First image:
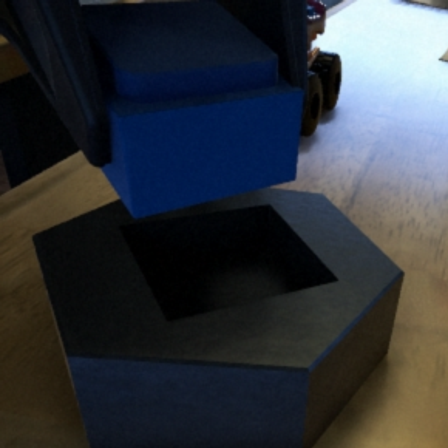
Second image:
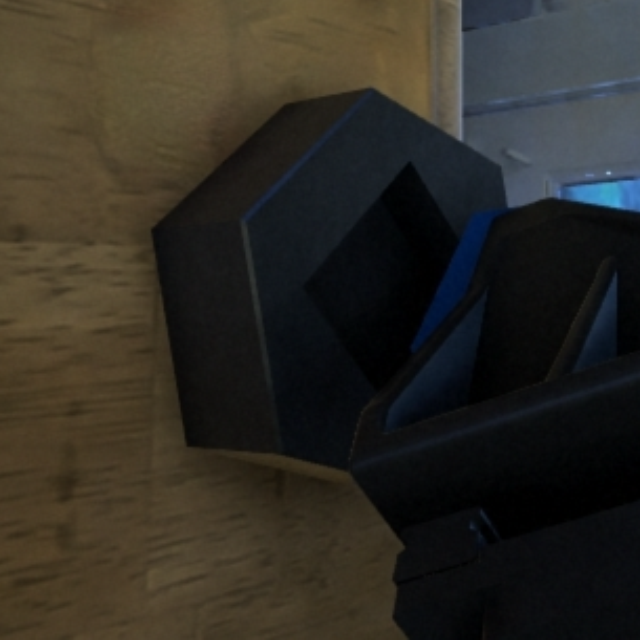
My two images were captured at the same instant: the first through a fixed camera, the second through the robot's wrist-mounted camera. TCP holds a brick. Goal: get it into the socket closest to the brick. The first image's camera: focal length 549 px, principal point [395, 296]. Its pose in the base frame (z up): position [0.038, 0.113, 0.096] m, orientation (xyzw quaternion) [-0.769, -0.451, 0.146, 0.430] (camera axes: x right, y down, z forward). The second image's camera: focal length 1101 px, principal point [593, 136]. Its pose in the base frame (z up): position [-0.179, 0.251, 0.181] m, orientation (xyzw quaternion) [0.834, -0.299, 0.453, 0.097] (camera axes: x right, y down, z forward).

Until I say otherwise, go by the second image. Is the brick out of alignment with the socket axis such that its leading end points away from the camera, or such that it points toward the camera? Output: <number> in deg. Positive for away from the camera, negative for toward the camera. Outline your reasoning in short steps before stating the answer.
If it were straight, the brick would be seen about 49° from end-on
It's seen about 57° from end-on
Its tail end leans 57 - 49 = 8° away from the camera, so its leading end points toward the camera
Final answer: -8
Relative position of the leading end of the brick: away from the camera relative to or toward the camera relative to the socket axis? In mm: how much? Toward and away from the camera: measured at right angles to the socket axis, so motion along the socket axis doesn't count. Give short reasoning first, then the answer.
The second image: leading end at [484, 337], socket at [406, 291]
The first image: leading end at [185, 154], socket at [227, 253]
Let g be the gap along the axis, d the offset away from the second image's camera, and s the offset downward in the second image
s ≈ 8.8 mm
In the second image it looks 13.7 mm out along the axis: 0.71 g + 0.71 d - 0.02 s = 13.7
In the first image it looks 19.8 mm out along the axis: 0.84 g - 0.5 d + 0.21 s = 19.8
Solving: g = 20.7 mm, d = -1.1 mm
Final answer: toward, 1.1 mm
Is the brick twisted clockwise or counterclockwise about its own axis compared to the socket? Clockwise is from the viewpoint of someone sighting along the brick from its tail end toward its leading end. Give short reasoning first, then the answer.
Across its leading end, its midline runs from [453, 410] to [511, 272]
Matched to the socket, that would run from [449, 404] to [514, 278]
So it's rolled about 5° counterclockwise
Final answer: counterclockwise
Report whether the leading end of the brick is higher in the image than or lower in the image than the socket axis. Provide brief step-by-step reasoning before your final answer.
Leading end at [484, 337], socket at [406, 291]
Gap along the axis ≈ 20.8 mm
Pushed straight in, it lands at [402, 337]
Its miss has a component of 46.3 px down in the image
Scale that way ≈ 5.25 px/mm
Offset = 46.3 / 5.25 = 8.8 mm
Final answer: lower
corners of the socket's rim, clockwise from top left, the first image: [118, 225], [271, 203], [339, 280], [165, 322]
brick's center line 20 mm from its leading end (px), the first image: [177, 55]
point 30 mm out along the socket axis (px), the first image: [224, 120]
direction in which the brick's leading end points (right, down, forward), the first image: [-0.20, 0.69, 0.70]
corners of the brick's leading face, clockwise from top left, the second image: [473, 212], [546, 327], [495, 466], [408, 348]
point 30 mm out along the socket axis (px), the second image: [527, 286]
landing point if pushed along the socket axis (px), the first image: [191, 242]
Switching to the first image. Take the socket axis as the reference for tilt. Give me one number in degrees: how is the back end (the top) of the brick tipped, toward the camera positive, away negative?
+9°
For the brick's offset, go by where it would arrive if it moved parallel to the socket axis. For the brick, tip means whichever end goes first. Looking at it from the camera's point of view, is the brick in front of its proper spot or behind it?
behind
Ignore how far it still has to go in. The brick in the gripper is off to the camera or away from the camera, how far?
Away from the camera, 4.7 mm.
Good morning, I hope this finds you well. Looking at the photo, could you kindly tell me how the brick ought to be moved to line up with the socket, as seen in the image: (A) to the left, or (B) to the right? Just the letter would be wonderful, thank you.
B
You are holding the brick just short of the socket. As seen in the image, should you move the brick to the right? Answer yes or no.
Yes
